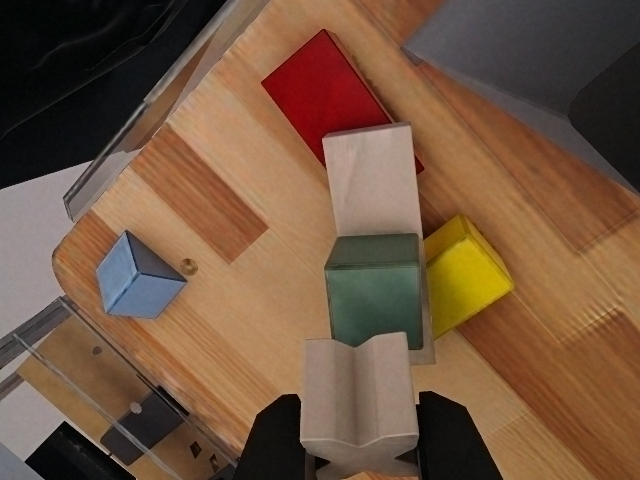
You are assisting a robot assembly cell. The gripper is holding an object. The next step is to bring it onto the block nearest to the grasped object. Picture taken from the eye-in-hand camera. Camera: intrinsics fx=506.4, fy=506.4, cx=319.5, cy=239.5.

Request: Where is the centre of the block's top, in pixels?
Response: (374, 309)
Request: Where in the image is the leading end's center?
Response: (358, 361)
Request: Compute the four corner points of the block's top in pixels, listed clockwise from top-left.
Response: (322, 265), (420, 262), (424, 352), (332, 352)
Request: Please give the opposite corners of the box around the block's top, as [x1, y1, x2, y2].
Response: [322, 262, 424, 352]
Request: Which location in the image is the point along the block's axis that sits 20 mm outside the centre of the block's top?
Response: (369, 343)
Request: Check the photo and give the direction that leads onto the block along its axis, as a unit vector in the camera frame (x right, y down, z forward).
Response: [0.16, -0.33, 0.93]
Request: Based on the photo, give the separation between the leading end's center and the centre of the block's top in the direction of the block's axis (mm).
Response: 29.0 mm
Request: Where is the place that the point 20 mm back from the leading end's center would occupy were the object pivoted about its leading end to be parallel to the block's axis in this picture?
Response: (350, 412)
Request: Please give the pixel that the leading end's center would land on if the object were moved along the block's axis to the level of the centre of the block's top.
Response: (366, 309)
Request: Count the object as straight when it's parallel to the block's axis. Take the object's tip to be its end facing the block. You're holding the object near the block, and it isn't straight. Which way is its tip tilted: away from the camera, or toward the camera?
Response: toward
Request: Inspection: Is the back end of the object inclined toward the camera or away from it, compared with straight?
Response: The back end is inclined 27° away from the camera.
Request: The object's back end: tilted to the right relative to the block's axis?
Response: yes
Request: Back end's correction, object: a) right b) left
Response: b
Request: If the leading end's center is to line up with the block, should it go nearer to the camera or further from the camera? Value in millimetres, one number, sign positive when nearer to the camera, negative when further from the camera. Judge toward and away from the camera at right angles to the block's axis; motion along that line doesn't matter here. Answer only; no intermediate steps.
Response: 0.3
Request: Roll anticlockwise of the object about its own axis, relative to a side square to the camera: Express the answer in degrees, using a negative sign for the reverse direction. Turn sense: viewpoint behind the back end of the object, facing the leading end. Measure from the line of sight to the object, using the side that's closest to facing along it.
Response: 4
